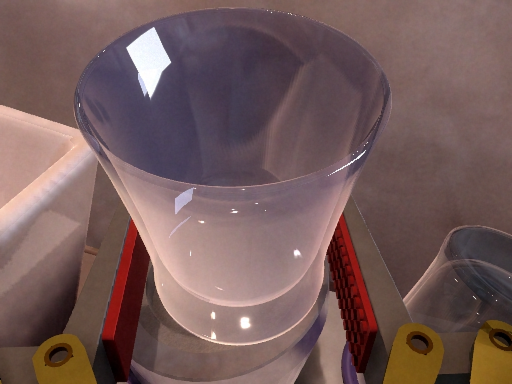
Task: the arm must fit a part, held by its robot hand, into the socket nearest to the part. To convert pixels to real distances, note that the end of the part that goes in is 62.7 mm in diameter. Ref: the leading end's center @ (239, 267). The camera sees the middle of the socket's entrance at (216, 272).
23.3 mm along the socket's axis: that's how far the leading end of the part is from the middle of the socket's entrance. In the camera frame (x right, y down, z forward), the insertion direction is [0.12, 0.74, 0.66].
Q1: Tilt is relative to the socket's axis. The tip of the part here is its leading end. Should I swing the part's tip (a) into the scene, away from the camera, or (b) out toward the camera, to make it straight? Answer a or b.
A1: b

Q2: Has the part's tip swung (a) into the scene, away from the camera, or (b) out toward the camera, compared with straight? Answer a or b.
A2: a

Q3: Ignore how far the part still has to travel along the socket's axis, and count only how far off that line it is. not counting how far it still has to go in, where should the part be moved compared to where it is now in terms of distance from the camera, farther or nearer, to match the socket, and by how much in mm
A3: farther, 20.2 mm
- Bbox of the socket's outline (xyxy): [145, 221, 288, 338]
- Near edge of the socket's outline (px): (231, 334)
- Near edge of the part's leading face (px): (259, 344)
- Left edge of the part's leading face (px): (157, 285)
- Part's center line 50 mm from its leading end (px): (237, 175)
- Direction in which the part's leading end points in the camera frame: [-0.02, 0.67, 0.74]
